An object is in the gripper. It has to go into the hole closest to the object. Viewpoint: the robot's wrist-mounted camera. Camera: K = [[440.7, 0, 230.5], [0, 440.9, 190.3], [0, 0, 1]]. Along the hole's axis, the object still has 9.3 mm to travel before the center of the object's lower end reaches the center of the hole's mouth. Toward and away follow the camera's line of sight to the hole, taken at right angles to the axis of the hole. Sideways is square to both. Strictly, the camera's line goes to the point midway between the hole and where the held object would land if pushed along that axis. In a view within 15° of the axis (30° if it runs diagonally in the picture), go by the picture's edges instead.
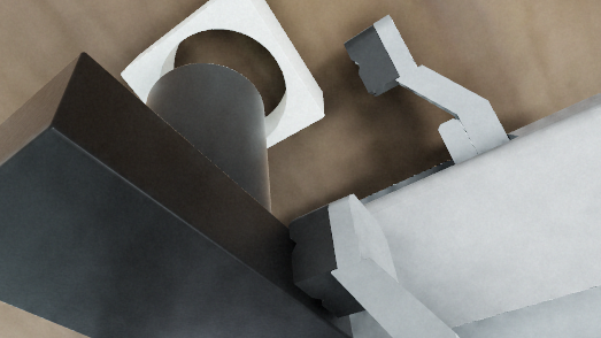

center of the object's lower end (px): [205, 113]
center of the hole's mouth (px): [221, 95]
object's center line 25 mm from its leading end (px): [201, 172]
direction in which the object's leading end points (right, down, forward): [0.01, -0.75, 0.66]
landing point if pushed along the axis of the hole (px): [210, 101]
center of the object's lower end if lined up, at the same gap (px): [216, 107]
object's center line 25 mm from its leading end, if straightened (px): [187, 154]
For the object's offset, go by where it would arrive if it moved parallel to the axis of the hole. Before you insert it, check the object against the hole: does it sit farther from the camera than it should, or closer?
Farther
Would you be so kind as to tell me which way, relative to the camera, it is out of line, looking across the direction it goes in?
Away from the camera
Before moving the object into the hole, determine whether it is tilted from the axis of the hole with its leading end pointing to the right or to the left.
left
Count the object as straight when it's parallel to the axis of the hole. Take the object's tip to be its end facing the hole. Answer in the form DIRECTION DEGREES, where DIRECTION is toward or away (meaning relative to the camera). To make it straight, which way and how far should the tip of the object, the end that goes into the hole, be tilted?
away 10
